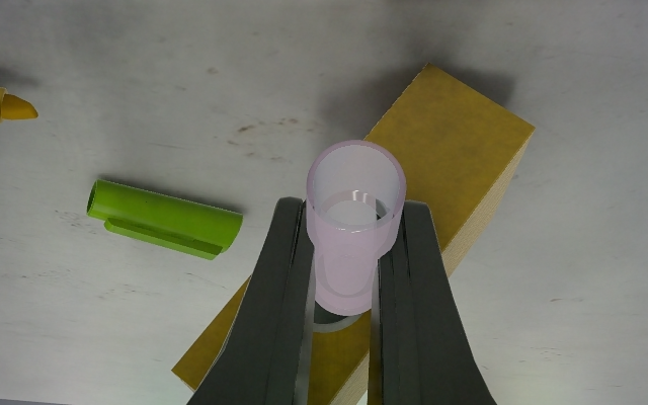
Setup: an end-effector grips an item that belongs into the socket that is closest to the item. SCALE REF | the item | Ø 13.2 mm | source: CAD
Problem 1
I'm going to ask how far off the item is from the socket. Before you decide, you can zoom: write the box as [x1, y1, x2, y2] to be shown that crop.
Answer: [260, 80, 520, 340]
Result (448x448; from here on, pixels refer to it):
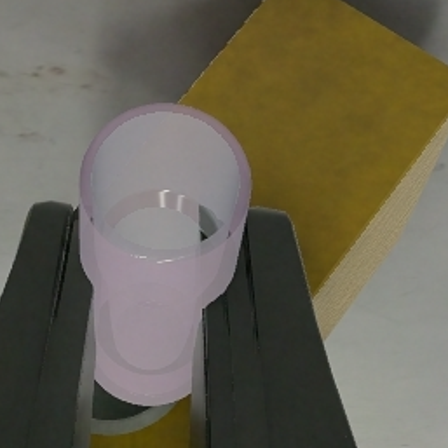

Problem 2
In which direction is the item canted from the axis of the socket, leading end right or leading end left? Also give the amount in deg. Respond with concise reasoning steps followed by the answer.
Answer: Leading end at [149, 338]
30 mm back along its center line: [160, 230]
If it were straight, that would be at [152, 214]
The difference has a component of 7.6 px right
At about 13.46 px/mm, that's 7.6 / 13.46 = 0.6 mm
Its tail end leans asin(0.6 / 30) = 1° that way, so its leading end points left
=> left, 1°

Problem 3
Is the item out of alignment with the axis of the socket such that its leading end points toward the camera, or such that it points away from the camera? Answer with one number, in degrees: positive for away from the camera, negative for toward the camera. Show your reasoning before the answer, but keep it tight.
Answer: Leading end at [149, 338]
30 mm back along its center line: [160, 230]
If it were straight, that would be at [152, 214]
The difference has a component of 16.3 px toward the camera
At about 12.39 px/mm, that's 16.3 / 12.39 = 1.3 mm
Its tail end leans asin(1.3 / 30) = 2° that way, so its leading end points away from the camera
=> 2

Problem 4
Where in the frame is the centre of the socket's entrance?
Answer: [109, 352]

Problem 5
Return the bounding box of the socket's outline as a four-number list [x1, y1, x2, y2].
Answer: [40, 286, 179, 420]

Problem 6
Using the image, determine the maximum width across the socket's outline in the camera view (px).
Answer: 139 px

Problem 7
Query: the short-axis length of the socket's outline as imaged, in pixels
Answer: 133 px

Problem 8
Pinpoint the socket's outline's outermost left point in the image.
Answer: [40, 353]

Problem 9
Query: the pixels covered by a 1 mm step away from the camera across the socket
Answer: 9.7

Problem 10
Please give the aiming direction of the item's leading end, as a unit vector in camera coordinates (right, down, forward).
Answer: [0.00, 0.36, 0.93]

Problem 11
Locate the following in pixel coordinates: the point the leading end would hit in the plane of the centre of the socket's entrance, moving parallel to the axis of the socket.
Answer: [149, 355]
